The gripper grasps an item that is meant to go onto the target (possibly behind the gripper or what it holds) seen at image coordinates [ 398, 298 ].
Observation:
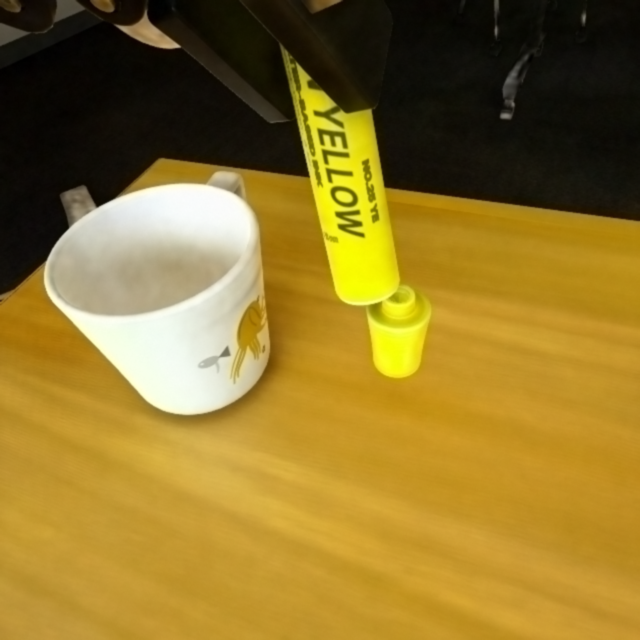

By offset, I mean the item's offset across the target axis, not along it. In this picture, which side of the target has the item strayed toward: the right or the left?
It has strayed toward the left.
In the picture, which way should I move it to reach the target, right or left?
right
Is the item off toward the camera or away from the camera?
away from the camera
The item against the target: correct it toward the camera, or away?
toward the camera
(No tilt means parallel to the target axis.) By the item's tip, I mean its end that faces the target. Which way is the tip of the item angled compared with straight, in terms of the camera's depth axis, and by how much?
Toward the camera, 13°
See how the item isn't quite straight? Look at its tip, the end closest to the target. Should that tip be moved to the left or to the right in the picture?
Left
